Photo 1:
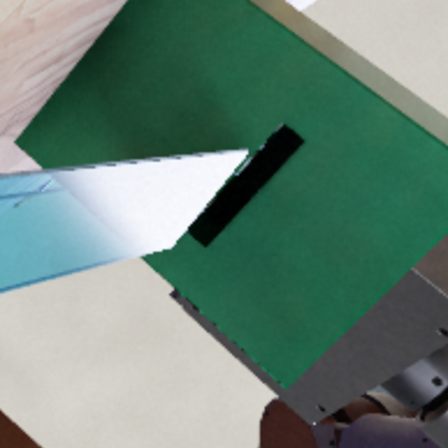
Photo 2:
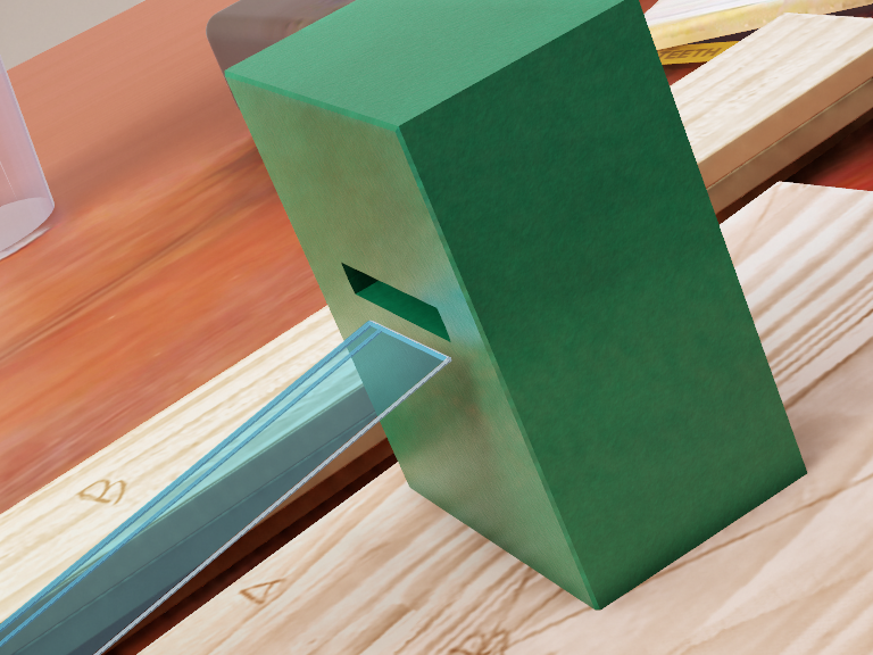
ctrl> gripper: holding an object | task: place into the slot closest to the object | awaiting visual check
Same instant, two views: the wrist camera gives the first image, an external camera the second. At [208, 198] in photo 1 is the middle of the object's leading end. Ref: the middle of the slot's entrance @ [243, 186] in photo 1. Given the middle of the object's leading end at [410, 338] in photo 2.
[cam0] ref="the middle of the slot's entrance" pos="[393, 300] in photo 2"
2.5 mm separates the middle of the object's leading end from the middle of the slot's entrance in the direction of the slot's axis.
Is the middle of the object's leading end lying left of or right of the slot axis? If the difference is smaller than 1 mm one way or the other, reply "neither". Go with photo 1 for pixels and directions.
Left
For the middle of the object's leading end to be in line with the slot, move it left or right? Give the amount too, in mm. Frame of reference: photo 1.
Right, 8.0 mm
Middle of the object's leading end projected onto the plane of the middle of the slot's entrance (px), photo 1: [210, 196]
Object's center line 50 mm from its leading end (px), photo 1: [130, 213]
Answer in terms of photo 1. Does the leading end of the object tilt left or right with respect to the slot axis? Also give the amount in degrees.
Right, 8°
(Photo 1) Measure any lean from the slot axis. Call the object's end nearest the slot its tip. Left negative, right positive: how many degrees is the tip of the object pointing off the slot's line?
8°
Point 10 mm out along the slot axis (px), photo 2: [344, 329]
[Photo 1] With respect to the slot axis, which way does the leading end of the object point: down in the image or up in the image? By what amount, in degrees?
Down, 6°
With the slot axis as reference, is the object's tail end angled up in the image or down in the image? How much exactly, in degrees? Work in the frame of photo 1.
Up, 6°
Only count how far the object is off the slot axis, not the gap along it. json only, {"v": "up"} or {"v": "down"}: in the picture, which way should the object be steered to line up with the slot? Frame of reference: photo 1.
{"v": "up"}
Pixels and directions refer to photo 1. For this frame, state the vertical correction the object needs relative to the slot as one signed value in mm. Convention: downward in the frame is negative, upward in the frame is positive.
+3.7 mm
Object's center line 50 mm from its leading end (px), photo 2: [177, 531]
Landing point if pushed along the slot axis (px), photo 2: [422, 331]
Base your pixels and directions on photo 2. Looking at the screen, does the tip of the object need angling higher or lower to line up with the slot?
Lower
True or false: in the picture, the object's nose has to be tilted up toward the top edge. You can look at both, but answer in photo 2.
False
